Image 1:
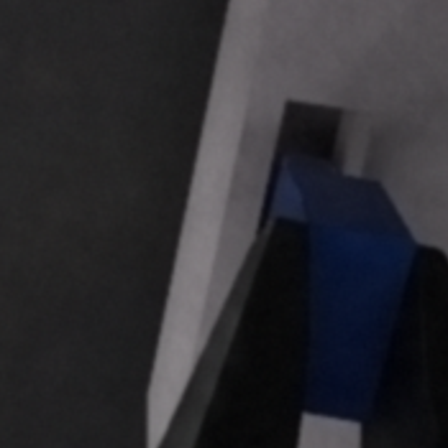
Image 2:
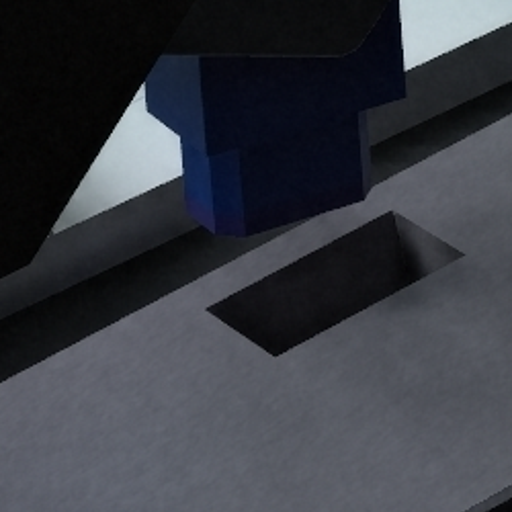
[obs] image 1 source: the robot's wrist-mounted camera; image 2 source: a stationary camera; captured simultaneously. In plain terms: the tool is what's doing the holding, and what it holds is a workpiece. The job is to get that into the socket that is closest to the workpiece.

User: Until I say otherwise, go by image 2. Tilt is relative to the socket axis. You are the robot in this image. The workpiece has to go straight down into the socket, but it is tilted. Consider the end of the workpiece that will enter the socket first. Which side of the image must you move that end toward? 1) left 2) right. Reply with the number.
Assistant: 2
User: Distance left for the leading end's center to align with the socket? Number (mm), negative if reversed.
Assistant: -3
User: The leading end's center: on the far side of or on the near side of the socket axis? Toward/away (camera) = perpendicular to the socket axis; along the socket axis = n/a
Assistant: Far side
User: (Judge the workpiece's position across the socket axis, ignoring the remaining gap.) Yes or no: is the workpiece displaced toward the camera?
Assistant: No
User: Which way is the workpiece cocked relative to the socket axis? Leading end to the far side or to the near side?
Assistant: Near side
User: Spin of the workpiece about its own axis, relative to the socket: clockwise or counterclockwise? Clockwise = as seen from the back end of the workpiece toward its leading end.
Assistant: Clockwise
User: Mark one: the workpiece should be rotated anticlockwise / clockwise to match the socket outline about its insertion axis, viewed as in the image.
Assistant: anticlockwise
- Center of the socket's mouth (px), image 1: (314, 176)
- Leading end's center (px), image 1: (298, 217)
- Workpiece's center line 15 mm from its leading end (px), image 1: (321, 272)
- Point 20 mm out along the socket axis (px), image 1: (339, 265)
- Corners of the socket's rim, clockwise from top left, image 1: (286, 99), (376, 112), (342, 249), (255, 237)
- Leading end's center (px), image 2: (284, 203)
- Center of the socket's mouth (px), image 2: (334, 282)
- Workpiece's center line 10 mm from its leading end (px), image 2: (277, 107)
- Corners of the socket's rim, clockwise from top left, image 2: (203, 309), (392, 209), (466, 255), (275, 357)
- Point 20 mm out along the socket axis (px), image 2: (289, 102)
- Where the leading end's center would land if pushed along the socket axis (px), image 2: (303, 277)
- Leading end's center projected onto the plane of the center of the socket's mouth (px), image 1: (290, 182)
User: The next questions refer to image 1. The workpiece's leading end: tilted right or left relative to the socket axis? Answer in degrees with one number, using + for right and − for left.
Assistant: -4
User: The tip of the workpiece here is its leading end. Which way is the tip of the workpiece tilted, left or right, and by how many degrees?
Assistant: Left, 4 degrees
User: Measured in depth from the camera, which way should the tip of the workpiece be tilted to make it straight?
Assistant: Toward the camera
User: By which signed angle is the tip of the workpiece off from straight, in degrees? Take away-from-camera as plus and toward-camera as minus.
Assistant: +9°
